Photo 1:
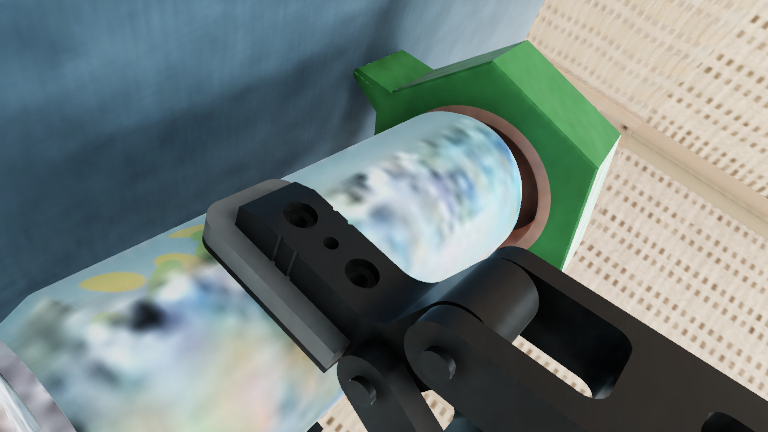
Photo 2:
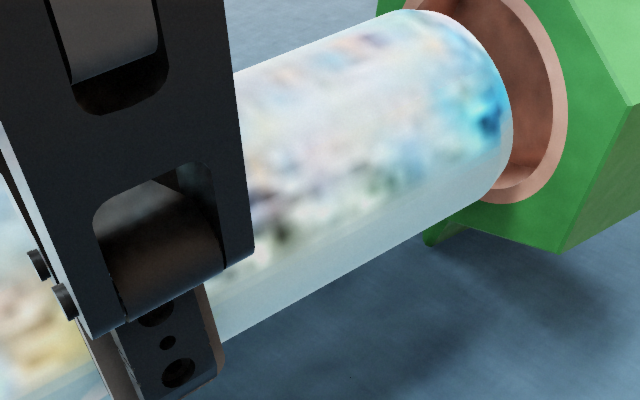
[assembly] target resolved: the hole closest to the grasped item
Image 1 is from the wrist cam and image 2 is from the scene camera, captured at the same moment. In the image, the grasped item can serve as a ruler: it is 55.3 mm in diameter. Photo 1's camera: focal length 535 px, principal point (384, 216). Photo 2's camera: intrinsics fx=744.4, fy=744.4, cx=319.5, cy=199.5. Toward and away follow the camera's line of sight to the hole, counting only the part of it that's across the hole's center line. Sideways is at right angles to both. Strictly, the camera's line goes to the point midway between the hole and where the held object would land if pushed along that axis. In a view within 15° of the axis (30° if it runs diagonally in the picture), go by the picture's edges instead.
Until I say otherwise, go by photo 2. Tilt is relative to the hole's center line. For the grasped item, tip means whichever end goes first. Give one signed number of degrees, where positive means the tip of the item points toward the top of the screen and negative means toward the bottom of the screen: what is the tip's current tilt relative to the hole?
4
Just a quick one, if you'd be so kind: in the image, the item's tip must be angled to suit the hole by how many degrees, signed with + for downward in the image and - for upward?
+4°
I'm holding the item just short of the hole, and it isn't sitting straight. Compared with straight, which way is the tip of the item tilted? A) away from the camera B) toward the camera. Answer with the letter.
B
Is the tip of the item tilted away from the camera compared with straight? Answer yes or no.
no
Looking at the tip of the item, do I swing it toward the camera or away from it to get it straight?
Away
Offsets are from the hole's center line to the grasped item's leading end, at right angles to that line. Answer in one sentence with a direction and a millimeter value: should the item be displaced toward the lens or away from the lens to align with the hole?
It should be displaced 5.4 mm toward the lens.
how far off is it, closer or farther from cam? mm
farther, 5.4 mm
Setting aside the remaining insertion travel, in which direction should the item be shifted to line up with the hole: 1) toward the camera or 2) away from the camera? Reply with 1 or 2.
1
